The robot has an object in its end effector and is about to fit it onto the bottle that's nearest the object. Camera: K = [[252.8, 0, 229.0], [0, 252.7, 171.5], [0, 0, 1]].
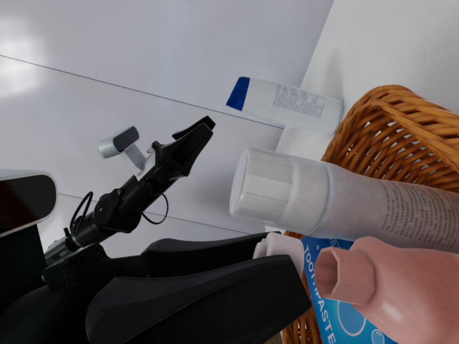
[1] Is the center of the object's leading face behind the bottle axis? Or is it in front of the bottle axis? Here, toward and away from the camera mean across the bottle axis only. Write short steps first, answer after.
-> Leading end at [295, 268], bottle at [326, 272]
Gap along the axis ≈ 6.6 mm
Pushed straight on, it lands at [309, 270]
Its miss has a component of 17.0 px away from the viewer
Scale that way ≈ 1.18 px/mm
Offset = 17.0 / 1.18 = 14.4 mm
=> Behind
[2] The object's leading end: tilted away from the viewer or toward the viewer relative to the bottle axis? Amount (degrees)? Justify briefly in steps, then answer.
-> If it were straight, the object would be seen about 67° from end-on
It's seen about 74° from end-on
Its tail end leans 74 - 67 = 7° away from the viewer, so its leading end points toward the viewer
=> Toward, 7°
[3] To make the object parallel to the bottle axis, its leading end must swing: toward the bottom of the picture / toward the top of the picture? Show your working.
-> Leading end at [295, 268]
10 mm back along its center line: [273, 262]
If it were straight, that would be at [273, 263]
The difference has a component of 1.5 px toward the top of the picture
At about 2.37 px/mm, that's 1.5 / 2.37 = 0.6 mm
Its tail end leans asin(0.6 / 10) = 3° that way, so its leading end points toward the bottom of the picture
=> Up
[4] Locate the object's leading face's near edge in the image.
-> [304, 269]
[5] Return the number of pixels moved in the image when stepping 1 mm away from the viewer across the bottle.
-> 1.3
